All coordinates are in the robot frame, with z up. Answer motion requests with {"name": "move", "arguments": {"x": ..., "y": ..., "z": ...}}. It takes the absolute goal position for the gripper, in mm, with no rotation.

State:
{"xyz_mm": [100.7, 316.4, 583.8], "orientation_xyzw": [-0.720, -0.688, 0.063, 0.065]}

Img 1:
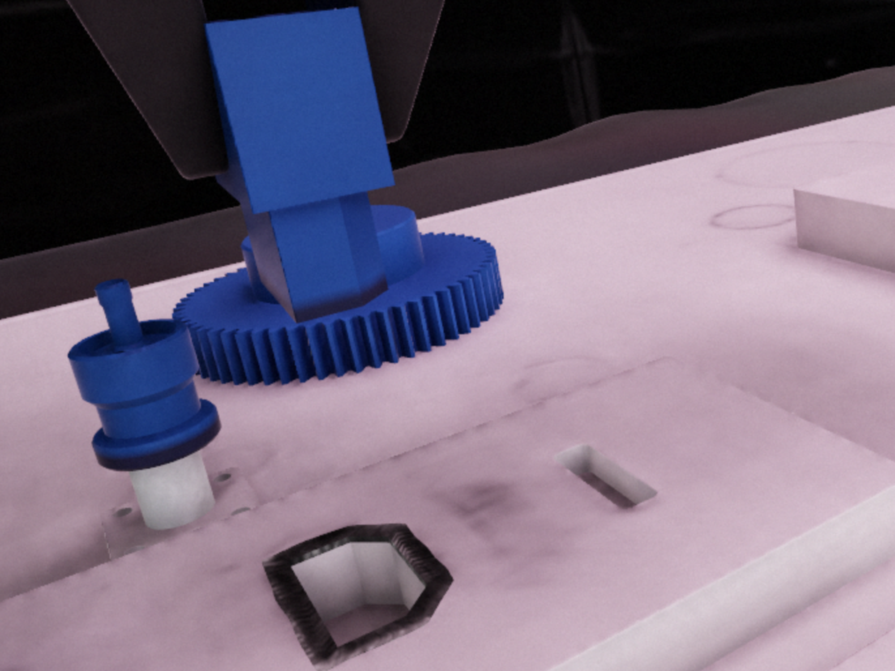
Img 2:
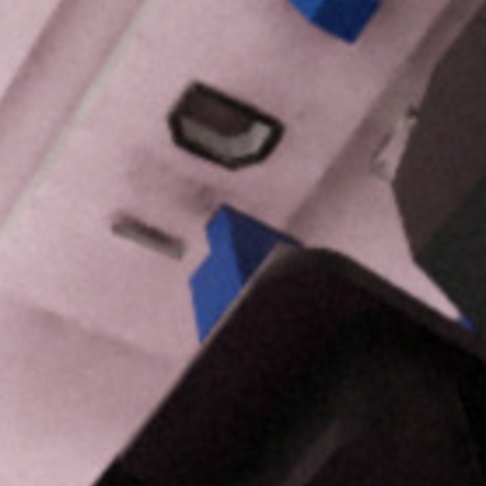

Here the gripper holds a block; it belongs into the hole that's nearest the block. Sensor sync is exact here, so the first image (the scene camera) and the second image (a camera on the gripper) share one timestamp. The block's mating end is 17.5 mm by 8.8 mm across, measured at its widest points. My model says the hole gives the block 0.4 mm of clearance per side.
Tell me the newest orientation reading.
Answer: [-0.720, -0.688, 0.063, 0.065]
